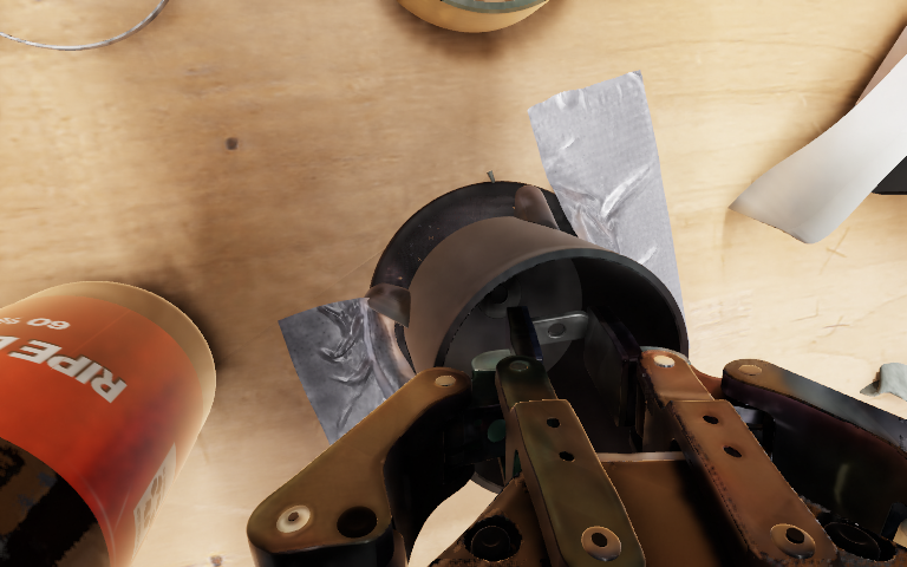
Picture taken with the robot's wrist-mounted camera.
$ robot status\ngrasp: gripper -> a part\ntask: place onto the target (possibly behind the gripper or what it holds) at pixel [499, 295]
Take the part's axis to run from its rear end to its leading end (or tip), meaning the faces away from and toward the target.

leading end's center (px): [555, 325]
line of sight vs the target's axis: 23°
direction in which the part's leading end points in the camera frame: [0.00, -0.47, 0.88]
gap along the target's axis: 33.8 mm
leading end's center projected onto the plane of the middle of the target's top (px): [521, 298]
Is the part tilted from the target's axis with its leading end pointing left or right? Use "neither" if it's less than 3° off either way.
right
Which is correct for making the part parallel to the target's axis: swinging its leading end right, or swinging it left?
left
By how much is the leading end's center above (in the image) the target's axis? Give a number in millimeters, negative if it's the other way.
-2.0
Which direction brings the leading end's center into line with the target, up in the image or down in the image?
up
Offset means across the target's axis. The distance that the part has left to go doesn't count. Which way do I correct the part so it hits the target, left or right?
left
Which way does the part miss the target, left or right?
right
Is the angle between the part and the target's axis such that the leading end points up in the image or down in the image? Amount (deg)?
up, 14°
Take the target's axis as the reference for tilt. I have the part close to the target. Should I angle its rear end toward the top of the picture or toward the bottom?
Top
